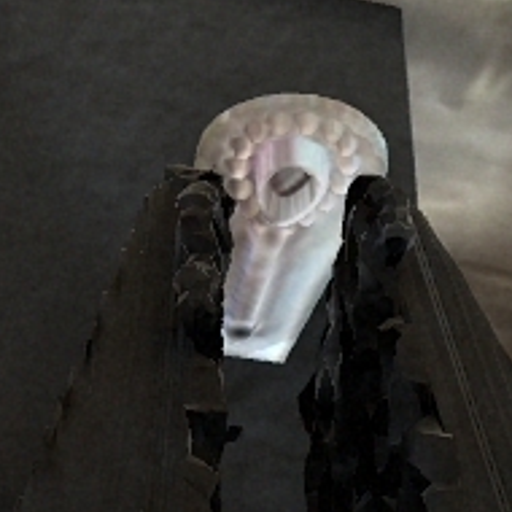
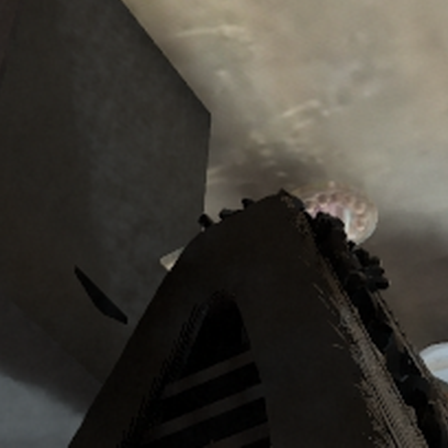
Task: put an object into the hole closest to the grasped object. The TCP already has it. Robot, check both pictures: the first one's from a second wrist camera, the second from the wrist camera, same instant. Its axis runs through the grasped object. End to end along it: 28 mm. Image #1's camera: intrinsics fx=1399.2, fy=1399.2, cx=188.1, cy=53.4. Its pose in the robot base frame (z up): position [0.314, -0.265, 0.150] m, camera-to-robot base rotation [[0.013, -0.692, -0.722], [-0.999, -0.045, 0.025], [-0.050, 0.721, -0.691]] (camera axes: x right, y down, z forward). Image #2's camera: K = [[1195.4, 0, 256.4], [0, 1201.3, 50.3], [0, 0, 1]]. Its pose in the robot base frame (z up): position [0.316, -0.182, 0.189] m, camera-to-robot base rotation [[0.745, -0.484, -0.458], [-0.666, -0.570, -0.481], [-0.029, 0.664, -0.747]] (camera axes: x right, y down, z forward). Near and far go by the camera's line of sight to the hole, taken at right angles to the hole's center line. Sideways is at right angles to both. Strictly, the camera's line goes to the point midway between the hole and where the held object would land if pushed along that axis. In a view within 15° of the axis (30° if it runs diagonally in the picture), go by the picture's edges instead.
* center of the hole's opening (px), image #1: (167, 431)
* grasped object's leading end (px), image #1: (227, 351)
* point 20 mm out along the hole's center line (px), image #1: (234, 293)
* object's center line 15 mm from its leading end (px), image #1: (268, 231)
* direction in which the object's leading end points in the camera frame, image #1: [-0.16, 0.68, 0.71]
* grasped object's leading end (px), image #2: (180, 278)
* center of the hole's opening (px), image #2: (100, 301)
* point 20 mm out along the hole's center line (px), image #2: (235, 257)
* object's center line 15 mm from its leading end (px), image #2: (279, 238)
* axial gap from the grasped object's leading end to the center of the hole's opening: 10.7 mm
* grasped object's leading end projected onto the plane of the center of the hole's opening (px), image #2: (110, 300)
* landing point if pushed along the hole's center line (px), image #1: (192, 420)

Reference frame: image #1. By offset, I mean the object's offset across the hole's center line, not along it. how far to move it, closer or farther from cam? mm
closer, 1.9 mm

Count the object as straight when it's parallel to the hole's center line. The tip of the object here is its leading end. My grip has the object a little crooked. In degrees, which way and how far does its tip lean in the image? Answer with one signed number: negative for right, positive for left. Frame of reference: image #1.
-4°

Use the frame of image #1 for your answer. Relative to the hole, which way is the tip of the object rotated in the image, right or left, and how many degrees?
Right, 4 degrees

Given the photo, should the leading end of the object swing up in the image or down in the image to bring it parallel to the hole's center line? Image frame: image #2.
up

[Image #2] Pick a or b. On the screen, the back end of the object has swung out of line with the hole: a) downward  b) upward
b
